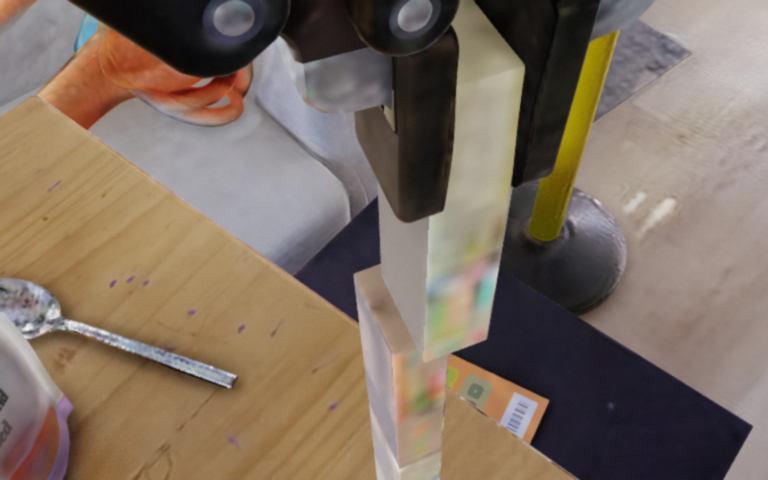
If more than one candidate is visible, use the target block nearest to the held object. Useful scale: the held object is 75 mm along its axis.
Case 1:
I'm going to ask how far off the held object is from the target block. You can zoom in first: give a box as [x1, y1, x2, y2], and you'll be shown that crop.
[280, 150, 580, 450]
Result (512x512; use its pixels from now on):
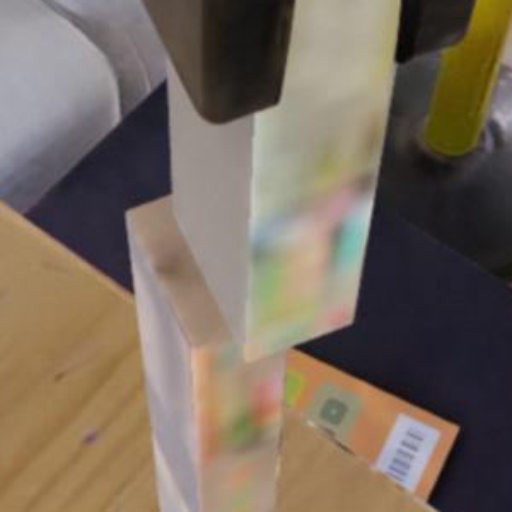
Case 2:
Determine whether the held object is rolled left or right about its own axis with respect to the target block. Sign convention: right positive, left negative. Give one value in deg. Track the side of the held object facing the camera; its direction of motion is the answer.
-1
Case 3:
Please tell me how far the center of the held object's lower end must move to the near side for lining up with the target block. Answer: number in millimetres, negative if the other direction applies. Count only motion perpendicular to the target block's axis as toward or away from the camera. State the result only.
-7
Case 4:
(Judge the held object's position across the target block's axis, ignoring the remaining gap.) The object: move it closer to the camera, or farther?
Farther
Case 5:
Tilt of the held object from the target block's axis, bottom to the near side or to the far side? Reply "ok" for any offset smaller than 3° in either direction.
ok
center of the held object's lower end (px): (260, 267)
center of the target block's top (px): (206, 259)
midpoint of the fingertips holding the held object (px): (295, 9)
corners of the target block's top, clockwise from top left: (122, 209), (219, 173), (294, 311), (192, 352)
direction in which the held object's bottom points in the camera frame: [0.02, 0.60, 0.80]
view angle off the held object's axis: 32°
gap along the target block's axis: 10 mm
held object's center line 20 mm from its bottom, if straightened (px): (263, 179)
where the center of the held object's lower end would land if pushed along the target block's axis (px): (258, 305)
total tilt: 1°
